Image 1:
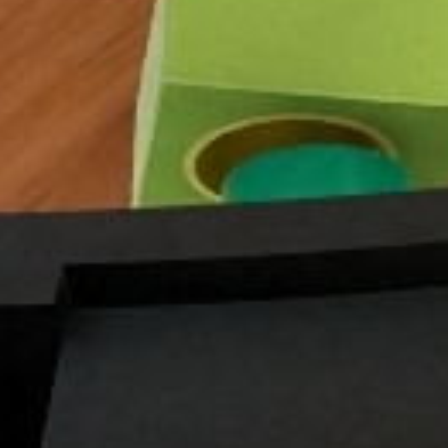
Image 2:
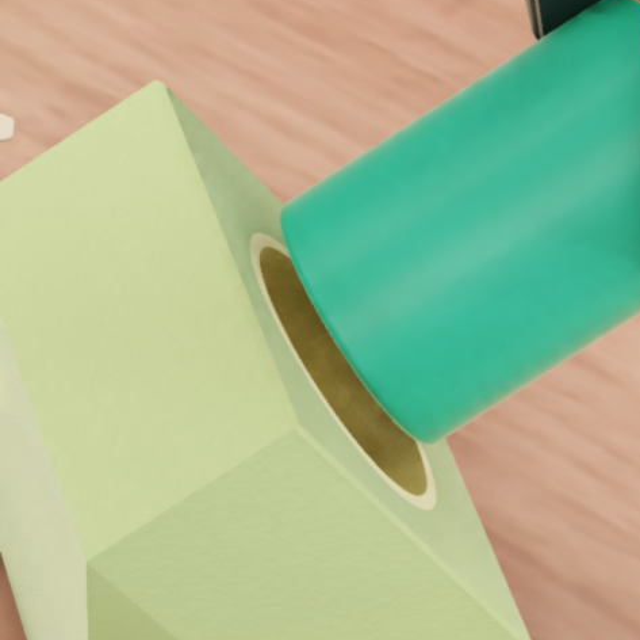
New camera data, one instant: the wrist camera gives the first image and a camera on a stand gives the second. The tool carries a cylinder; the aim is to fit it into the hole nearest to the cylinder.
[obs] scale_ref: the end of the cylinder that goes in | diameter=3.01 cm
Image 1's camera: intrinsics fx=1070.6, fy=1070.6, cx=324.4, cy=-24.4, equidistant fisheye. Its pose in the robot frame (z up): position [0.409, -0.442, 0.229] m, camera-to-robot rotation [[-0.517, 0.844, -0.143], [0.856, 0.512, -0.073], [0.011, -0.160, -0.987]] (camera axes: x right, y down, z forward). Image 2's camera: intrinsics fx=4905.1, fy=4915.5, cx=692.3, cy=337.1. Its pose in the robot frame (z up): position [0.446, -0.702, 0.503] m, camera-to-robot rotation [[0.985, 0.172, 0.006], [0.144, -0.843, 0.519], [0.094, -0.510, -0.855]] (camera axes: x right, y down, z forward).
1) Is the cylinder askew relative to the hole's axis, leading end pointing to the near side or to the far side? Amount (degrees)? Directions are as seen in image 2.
1° to the near side
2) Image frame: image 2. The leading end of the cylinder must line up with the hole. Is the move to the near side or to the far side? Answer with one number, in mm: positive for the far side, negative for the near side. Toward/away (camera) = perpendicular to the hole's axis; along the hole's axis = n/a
-2
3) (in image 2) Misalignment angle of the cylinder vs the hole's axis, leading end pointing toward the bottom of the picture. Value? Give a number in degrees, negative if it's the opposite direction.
-1
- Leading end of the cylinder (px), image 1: [316, 184]
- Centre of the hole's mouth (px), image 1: [291, 167]
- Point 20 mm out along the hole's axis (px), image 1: [295, 285]
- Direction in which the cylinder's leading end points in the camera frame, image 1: [-0.05, -0.81, 0.58]
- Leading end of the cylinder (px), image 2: [354, 327]
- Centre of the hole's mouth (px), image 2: [344, 371]
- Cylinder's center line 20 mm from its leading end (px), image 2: [514, 228]
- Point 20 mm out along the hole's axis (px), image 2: [502, 269]
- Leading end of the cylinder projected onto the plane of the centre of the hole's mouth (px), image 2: [330, 342]
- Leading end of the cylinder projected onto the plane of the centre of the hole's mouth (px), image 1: [315, 167]
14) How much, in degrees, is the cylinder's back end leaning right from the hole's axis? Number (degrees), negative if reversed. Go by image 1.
0
